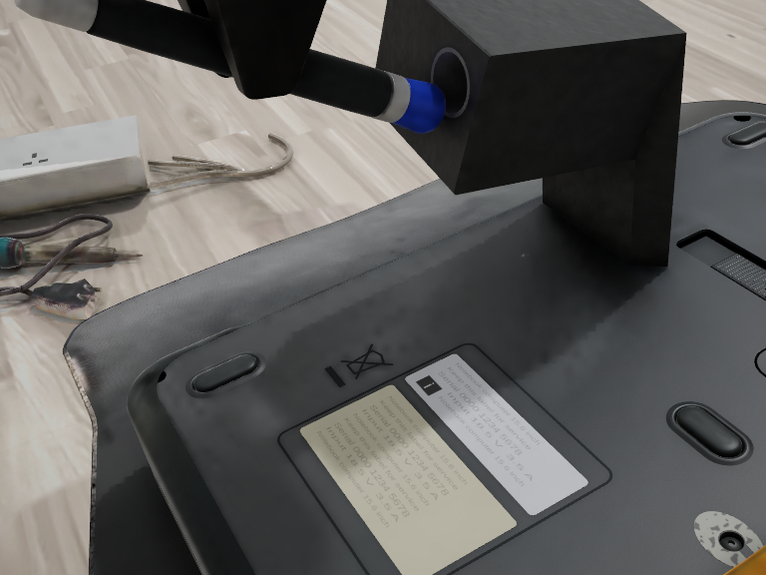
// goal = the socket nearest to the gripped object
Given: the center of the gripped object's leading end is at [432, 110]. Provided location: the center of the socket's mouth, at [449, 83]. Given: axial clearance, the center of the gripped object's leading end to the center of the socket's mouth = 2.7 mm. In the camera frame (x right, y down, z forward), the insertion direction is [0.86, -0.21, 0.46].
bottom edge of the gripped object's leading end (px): [429, 134]
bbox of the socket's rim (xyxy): [433, 51, 467, 113]
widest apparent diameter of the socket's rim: 62 px
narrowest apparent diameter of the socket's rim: 33 px
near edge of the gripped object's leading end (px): [448, 109]
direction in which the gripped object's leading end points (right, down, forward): [0.77, 0.10, 0.63]
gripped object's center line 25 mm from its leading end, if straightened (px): [338, 124]
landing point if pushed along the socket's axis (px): [442, 109]
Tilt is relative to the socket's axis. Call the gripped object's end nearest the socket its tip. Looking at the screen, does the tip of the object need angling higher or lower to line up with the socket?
Higher
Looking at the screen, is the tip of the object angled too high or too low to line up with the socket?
Too low
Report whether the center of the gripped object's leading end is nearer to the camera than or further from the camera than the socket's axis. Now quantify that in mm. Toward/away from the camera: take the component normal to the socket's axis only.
4.6 mm further
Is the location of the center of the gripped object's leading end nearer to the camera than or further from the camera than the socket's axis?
further
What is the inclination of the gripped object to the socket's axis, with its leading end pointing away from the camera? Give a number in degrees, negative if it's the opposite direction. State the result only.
10
